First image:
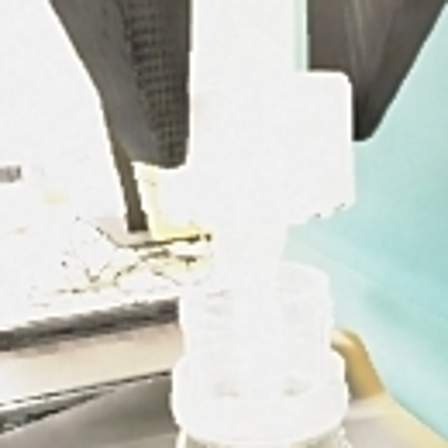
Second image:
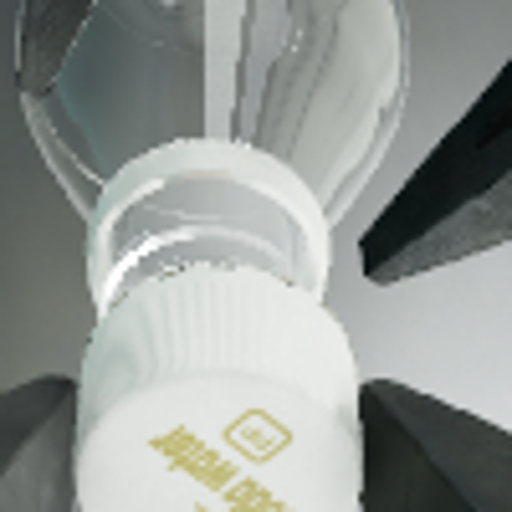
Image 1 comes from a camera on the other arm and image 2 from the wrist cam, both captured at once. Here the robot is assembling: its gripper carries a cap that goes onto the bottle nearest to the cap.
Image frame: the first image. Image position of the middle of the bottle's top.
(254, 281)
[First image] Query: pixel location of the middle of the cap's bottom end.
(256, 206)
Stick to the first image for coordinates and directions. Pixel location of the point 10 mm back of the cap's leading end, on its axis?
(252, 140)
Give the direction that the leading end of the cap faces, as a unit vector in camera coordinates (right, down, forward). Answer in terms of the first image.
[0.08, 0.90, 0.43]
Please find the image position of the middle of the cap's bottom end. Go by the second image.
(219, 378)
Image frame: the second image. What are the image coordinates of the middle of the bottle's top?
(205, 342)
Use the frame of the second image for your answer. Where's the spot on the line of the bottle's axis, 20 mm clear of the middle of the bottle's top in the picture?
(202, 444)
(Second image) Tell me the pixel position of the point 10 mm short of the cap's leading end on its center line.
(218, 434)
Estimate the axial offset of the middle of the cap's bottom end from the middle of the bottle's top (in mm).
13.6 mm
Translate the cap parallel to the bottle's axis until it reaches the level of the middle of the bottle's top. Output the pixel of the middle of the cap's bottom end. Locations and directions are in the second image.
(220, 312)
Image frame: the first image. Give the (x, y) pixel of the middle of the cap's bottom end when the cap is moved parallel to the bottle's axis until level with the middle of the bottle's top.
(260, 289)
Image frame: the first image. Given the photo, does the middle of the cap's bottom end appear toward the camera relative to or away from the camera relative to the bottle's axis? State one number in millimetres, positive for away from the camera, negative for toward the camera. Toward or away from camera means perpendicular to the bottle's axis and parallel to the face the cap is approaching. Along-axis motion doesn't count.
-4.5
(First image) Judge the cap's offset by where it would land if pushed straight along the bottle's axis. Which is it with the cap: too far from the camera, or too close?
Too close to the camera, 4.5 mm.
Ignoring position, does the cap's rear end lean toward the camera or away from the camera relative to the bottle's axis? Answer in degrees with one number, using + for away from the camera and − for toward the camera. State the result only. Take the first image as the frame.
1
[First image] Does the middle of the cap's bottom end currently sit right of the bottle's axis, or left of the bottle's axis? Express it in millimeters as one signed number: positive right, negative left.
0.8
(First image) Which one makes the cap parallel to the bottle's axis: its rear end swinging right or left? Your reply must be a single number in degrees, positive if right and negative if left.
1
